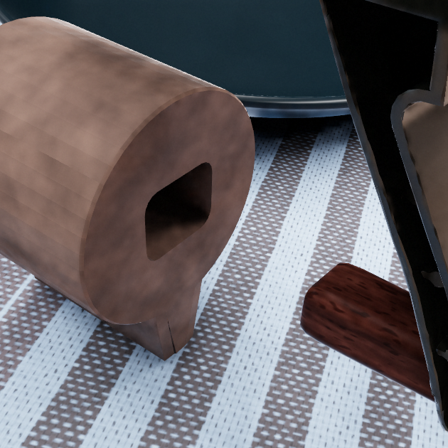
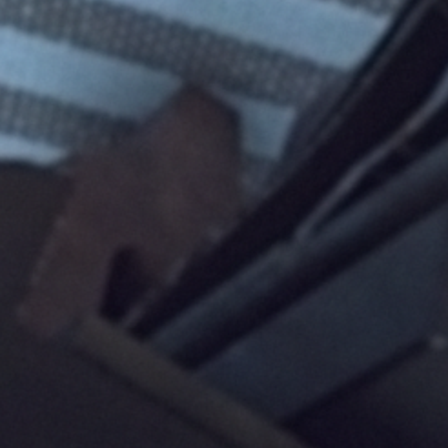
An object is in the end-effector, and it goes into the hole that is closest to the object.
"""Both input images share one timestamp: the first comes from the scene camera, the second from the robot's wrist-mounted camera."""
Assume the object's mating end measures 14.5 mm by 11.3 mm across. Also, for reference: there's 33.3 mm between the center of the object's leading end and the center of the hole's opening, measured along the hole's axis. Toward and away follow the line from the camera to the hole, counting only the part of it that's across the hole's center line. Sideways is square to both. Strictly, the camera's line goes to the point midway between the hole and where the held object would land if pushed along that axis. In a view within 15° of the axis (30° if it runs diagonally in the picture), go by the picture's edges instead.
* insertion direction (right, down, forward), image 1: [-0.83, -0.41, 0.37]
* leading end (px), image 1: (318, 293)
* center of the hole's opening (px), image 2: (170, 319)
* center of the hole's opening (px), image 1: (180, 211)
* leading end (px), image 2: (324, 175)
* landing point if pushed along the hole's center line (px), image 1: (182, 220)
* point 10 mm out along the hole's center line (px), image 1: (219, 231)
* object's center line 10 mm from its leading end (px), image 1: (364, 316)
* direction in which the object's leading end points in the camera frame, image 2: [-0.64, 0.46, 0.62]
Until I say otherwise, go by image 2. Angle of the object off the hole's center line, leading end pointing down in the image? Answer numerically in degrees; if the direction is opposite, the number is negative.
-1.2
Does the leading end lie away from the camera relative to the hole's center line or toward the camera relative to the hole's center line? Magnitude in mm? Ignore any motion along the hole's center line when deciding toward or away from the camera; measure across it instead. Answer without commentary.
2 mm away
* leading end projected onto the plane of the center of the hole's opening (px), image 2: (169, 299)
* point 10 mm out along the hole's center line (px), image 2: (213, 285)
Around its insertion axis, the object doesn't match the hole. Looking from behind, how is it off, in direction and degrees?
Clockwise by 6.6°
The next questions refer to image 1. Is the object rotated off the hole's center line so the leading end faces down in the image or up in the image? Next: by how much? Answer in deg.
0.6° down
